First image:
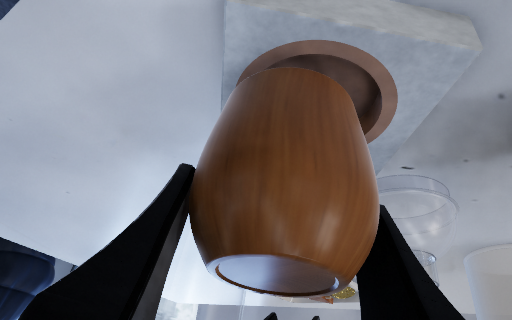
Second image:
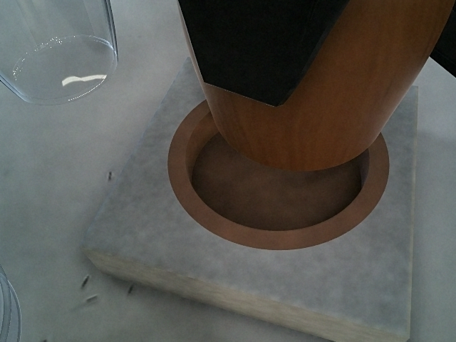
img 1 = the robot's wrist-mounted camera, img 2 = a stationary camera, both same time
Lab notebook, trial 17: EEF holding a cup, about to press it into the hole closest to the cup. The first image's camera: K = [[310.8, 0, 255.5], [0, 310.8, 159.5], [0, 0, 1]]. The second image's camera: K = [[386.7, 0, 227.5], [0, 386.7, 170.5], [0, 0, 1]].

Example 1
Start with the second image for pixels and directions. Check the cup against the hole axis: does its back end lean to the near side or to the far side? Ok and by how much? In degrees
near side, 2 degrees
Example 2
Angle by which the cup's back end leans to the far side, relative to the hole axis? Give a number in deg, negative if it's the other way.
-2
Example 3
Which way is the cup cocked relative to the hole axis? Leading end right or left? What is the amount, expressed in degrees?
left, 1 degree
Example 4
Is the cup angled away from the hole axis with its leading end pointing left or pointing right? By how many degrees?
left, 1 degree
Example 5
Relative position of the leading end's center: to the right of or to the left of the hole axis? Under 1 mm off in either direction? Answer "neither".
right
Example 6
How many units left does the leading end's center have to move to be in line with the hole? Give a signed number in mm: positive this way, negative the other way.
7
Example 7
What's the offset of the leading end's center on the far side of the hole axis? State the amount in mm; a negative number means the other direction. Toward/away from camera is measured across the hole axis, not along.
12
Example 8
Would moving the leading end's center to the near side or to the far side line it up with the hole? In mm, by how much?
near side, 12 mm
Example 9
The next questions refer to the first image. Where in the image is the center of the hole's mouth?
x=311, y=110
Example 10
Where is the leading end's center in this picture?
x=288, y=119
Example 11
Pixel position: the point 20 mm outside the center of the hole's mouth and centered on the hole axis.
x=309, y=138
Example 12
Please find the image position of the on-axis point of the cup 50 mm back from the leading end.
x=281, y=205
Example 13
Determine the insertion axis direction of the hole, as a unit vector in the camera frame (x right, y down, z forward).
[0.15, -0.81, 0.57]
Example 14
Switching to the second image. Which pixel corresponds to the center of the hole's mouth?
x=275, y=150
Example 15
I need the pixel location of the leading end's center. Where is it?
x=296, y=104
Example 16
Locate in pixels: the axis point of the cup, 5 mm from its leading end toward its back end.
x=297, y=94
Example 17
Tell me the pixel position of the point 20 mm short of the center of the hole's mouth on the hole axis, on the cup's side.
x=275, y=114
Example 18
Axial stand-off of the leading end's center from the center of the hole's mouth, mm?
14 mm
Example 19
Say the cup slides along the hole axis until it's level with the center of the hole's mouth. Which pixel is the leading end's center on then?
x=294, y=129
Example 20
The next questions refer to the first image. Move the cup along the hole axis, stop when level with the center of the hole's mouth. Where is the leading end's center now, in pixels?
x=291, y=99
